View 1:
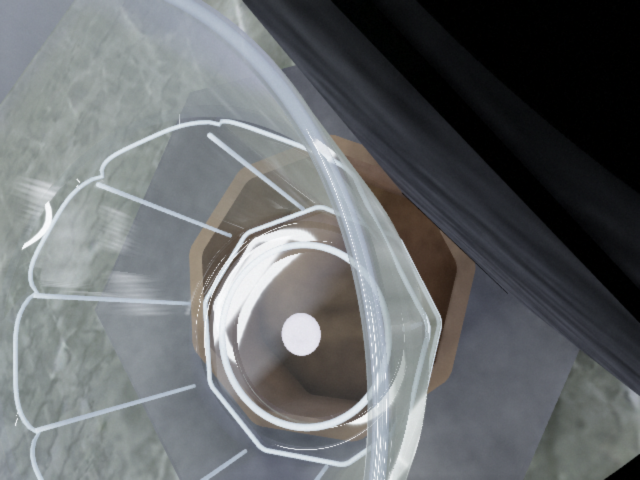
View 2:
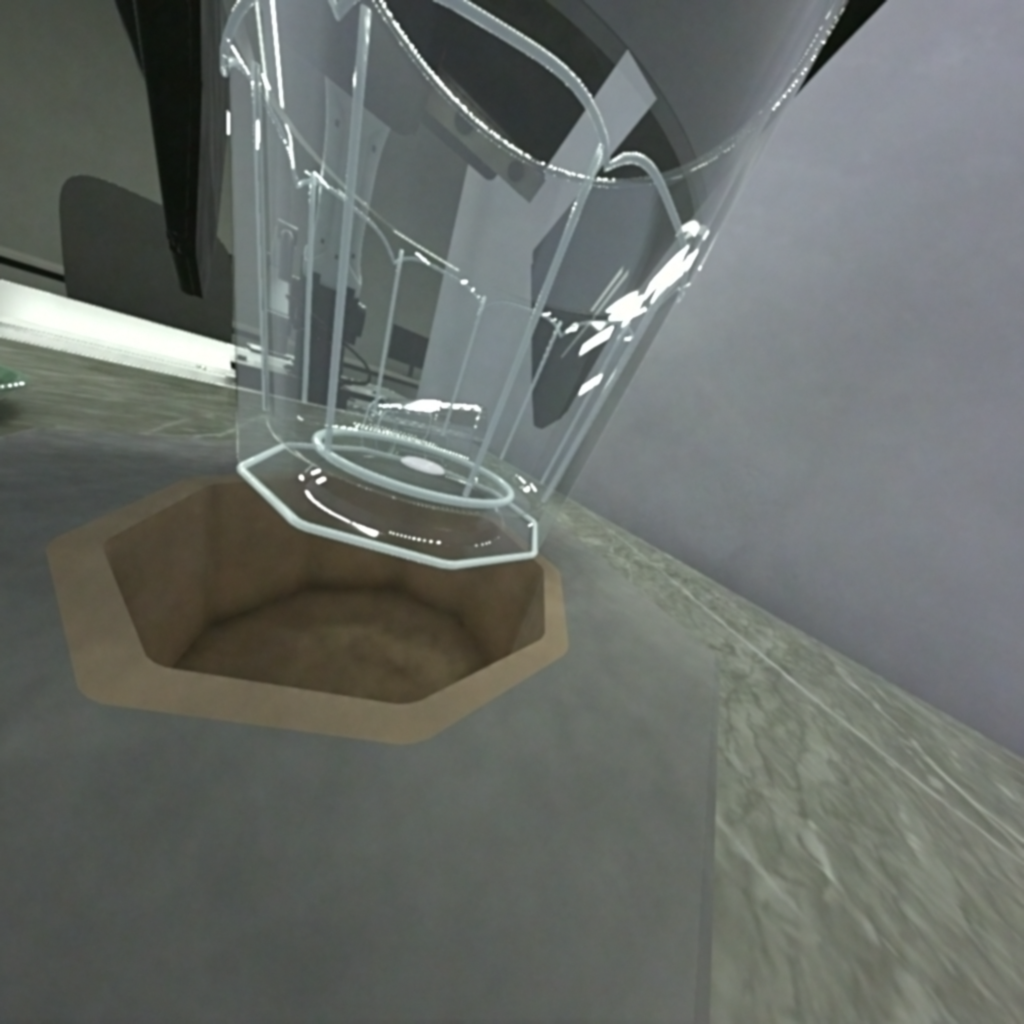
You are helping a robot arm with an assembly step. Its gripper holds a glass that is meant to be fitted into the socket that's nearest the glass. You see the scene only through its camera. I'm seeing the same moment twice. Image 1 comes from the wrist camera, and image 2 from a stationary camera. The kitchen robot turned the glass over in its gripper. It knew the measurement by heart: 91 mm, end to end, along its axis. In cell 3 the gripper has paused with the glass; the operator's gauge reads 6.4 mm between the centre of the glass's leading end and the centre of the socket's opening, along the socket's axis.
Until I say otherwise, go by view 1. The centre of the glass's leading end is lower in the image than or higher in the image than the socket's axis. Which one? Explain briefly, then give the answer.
Leading end at (313, 332), socket at (317, 282)
Gap along the axis ≈ 6.4 mm
Pushed straight in, it lands at (321, 332)
Its miss has a component of 48.9 px down in the image
Scale that way ≈ 3.84 px/mm
Offset = 48.9 / 3.84 = 12.7 mm
Final answer: lower
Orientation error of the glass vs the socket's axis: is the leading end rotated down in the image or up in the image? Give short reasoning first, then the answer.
Leading end at (313, 332)
50 mm back along its center line: (201, 346)
If it were straight, that would be at (208, 335)
The difference has a component of 12.2 px down in the image
At about 6.21 px/mm, that's 12.2 / 6.21 = 2.0 mm
Its rear end leans asin(2.0 / 50) = 2° that way, so its leading end points up in the image
Final answer: up
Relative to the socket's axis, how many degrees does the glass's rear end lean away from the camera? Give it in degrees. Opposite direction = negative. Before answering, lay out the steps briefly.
Leading end at (313, 332)
50 mm back along its center line: (201, 346)
If it were straight, that would be at (208, 335)
The difference has a component of 5.4 px farther from the camera
At about 5.33 px/mm, that's 5.4 / 5.33 = 1.0 mm
Its rear end leans asin(1.0 / 50) = 1° that way, so its leading end points closer to the camera
Final answer: 1
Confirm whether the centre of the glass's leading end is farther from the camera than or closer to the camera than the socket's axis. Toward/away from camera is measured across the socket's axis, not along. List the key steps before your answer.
View 1: leading end at (313, 332), socket at (317, 282)
View 2: leading end at (414, 497), socket at (384, 542)
Let g be the gap along the axis, d the offset away from view 1's camera, and s the offset downward in view 1
s ≈ 12.7 mm
In view 1 it looks -1.8 mm out along the axis: 0.34 g + 0.93 d - 0.12 s = -1.8
In view 2 it looks 11.5 mm out along the axis: 0.88 g - 0.25 d + 0.41 s = 11.5
Solving: g = 6.4 mm, d = -2.6 mm
Final answer: closer
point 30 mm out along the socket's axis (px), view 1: (269, 272)
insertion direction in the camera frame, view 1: [0.33, 0.15, 0.93]
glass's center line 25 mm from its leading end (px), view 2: (444, 390)
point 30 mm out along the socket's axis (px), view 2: (416, 393)
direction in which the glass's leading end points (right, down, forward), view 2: [-0.34, 0.90, 0.27]
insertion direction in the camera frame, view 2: [-0.31, 0.90, 0.31]
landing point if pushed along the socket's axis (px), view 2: (408, 521)
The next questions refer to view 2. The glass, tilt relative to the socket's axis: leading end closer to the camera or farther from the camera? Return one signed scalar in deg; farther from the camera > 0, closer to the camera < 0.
-1
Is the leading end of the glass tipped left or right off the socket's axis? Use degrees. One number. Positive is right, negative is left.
-2
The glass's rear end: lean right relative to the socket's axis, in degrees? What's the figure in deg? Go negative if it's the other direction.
2
